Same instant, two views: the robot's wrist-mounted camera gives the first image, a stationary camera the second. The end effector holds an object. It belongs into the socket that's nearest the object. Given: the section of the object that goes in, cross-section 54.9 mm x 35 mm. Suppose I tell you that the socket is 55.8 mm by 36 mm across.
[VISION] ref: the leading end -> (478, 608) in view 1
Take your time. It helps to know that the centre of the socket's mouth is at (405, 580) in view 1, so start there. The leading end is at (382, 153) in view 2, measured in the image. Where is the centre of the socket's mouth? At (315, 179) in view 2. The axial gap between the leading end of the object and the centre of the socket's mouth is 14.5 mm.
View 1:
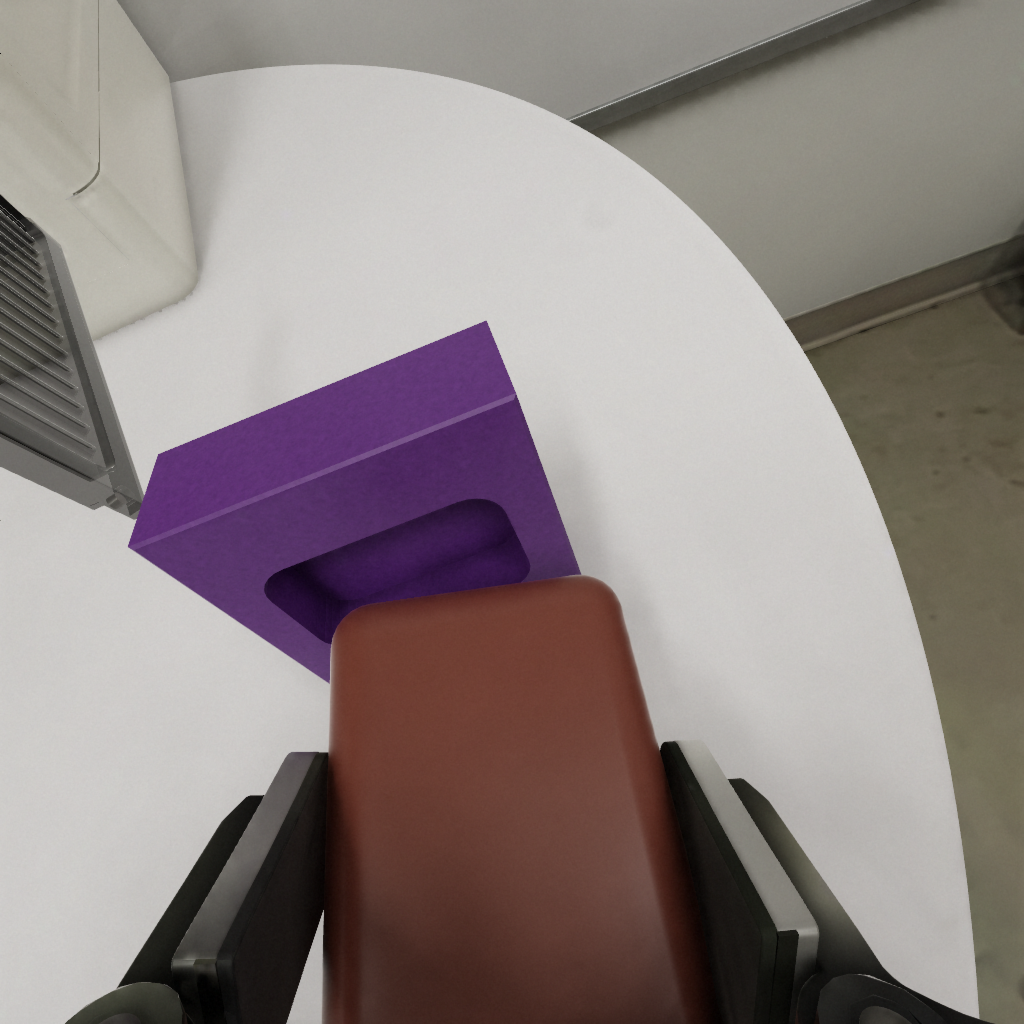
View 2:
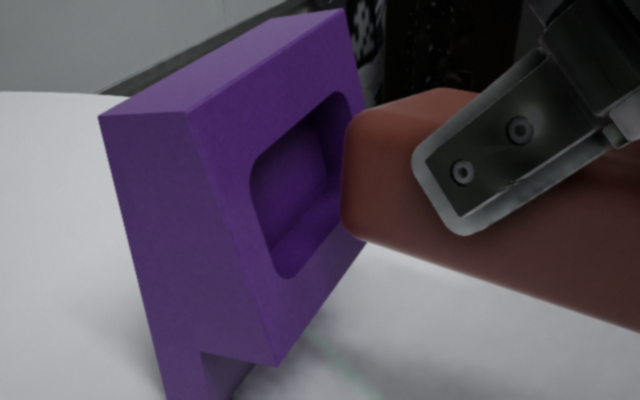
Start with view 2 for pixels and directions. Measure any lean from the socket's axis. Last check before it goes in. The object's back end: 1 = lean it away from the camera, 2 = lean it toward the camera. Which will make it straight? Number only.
1
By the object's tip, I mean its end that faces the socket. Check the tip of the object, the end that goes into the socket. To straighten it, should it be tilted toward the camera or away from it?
Toward the camera
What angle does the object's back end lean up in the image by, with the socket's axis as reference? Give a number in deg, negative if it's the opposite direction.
-13
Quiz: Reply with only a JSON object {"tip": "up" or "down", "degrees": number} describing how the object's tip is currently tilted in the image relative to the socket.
{"tip": "up", "degrees": 13}
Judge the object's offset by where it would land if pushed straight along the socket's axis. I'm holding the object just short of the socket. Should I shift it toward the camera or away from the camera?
I should shift it toward the camera.
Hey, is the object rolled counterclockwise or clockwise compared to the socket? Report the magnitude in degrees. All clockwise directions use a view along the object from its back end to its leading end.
clockwise, 14°
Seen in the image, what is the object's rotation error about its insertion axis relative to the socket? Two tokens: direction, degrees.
clockwise 14
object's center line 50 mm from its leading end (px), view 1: (512, 895)
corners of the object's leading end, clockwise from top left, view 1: (345, 600), (597, 565), (582, 615), (378, 644)
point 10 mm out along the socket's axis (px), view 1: (410, 616)
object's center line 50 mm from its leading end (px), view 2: (561, 197)
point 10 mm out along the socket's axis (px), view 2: (346, 180)
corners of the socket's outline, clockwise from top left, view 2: (241, 170), (344, 82), (368, 186), (282, 292)
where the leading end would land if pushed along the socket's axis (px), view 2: (338, 153)
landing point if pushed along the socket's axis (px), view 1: (466, 556)
